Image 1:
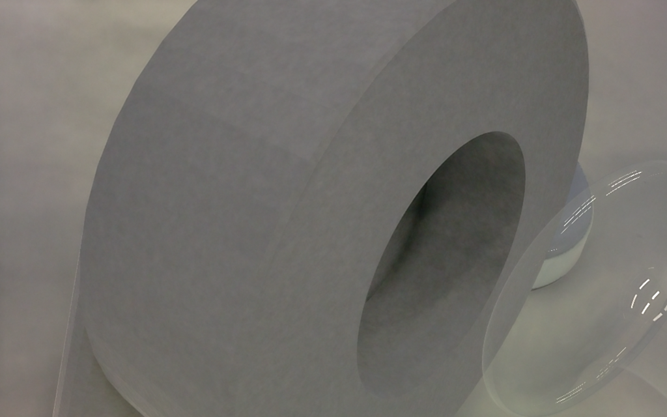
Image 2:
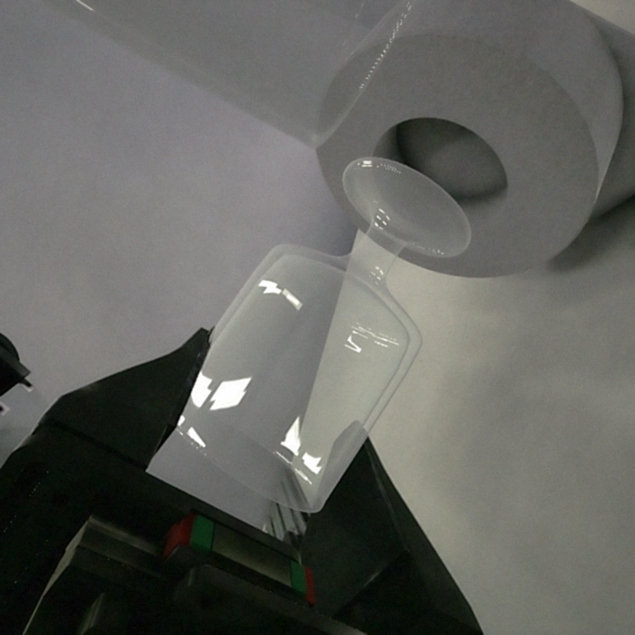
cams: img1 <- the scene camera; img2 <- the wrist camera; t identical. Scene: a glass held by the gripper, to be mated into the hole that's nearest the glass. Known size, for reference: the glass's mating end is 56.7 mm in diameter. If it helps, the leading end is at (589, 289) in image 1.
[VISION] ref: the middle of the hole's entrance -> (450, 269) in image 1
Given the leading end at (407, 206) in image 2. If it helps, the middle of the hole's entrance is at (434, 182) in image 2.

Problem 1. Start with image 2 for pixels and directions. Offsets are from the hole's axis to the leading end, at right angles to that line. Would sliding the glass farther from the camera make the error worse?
No
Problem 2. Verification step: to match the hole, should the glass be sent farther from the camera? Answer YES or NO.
YES
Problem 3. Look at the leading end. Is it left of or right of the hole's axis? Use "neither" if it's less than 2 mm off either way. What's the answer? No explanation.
left
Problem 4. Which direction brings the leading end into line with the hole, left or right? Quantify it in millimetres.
right, 5 mm
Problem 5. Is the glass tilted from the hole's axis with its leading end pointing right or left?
right
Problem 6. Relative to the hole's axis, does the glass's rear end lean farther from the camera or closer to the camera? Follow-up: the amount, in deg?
farther, 17 degrees
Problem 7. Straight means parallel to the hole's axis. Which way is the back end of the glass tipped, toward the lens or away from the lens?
Away from the lens
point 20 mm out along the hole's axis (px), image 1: (536, 313)
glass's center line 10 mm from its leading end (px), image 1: (632, 319)
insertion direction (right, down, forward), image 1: [-0.75, -0.38, 0.54]
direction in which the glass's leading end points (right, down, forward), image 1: [-0.53, -0.46, 0.72]
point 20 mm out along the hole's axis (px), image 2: (416, 213)
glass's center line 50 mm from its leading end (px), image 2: (338, 309)
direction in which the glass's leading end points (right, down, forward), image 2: [0.55, -0.82, 0.12]
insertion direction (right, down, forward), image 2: [0.50, -0.77, 0.40]
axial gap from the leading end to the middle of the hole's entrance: 26 mm
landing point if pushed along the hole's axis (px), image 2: (432, 164)
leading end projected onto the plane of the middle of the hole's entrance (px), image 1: (472, 235)
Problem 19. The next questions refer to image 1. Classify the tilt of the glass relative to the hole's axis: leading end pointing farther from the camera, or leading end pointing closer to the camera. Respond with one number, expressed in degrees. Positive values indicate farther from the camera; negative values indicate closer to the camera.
14
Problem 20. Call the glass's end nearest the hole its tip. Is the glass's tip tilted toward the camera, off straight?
No.
